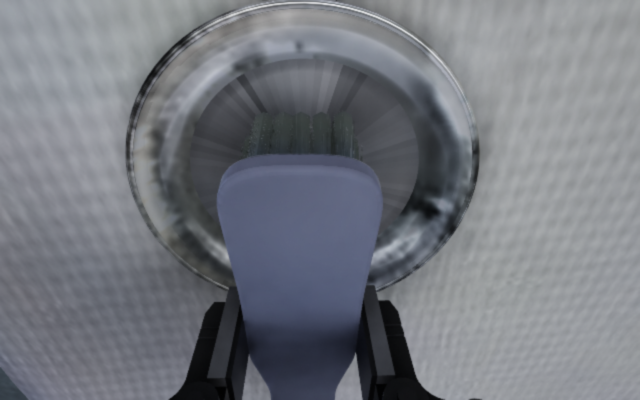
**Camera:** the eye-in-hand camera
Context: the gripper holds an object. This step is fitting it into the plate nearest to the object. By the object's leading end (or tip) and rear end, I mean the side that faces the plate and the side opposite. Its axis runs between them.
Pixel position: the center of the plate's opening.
(305, 192)

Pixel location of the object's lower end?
(303, 220)

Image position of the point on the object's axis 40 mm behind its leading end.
(302, 325)

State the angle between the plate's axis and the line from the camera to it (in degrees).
33°

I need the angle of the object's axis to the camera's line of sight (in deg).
46°

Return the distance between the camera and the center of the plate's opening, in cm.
14.9 cm

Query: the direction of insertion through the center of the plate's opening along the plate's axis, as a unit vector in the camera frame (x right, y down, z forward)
[-0.04, -0.56, 0.83]

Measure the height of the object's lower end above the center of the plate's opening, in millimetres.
18.5 mm

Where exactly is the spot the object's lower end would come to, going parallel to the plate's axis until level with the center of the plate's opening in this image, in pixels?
(303, 192)

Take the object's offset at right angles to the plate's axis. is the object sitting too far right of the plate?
no

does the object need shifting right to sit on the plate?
yes

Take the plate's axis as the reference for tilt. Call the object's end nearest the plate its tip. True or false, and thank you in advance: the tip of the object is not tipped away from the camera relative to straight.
True

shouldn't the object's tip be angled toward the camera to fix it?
no
